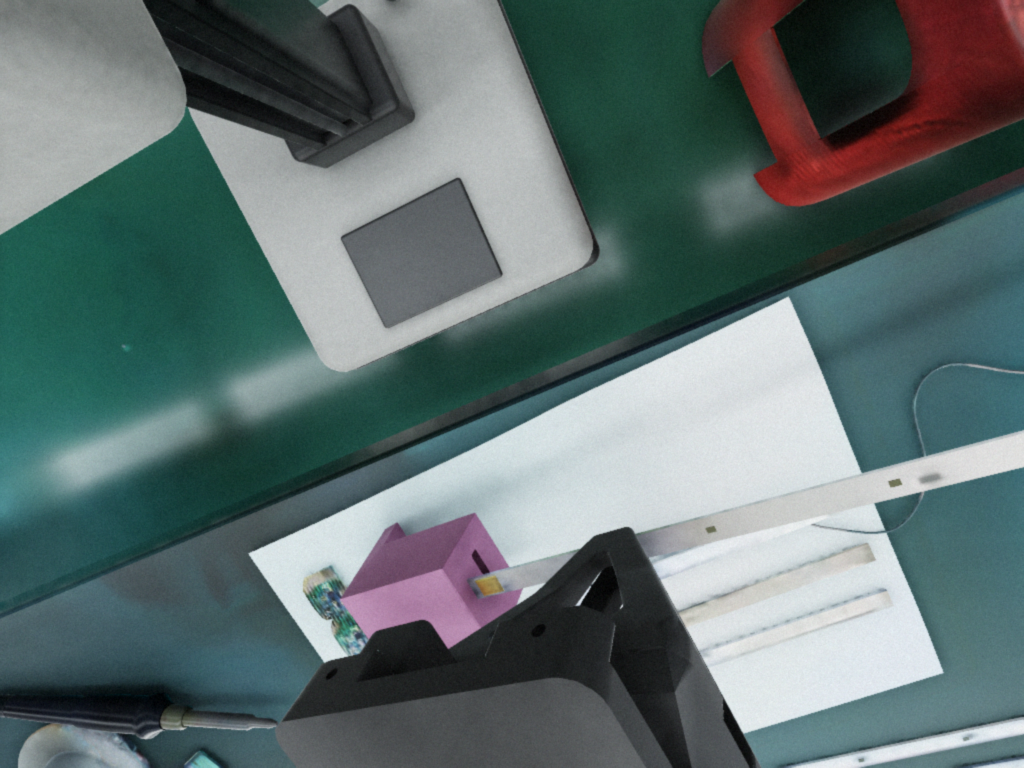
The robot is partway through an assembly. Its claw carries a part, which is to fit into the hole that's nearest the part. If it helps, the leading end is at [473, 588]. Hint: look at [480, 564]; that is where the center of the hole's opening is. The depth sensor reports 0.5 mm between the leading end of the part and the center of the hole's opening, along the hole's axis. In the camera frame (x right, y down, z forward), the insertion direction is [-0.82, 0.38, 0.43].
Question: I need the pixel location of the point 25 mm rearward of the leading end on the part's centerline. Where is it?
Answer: [527, 574]

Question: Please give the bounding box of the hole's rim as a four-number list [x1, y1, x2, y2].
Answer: [471, 548, 490, 579]

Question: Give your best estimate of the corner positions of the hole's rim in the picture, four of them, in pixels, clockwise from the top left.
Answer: [475, 548], [490, 571], [486, 579], [471, 556]

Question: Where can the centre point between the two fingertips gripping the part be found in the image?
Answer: [620, 546]

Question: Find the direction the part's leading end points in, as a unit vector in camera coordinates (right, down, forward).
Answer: [-0.82, 0.37, 0.44]

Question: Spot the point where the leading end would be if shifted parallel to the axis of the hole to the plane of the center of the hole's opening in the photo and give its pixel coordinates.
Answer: [472, 589]

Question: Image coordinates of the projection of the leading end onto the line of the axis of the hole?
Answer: [481, 563]

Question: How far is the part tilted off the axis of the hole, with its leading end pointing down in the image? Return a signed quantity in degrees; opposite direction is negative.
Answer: -1

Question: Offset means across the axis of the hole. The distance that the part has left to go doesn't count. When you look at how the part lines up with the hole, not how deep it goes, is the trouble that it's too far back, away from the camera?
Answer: No

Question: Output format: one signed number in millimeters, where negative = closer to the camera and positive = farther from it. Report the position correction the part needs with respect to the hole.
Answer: 9

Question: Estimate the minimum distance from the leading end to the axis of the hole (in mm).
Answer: 12
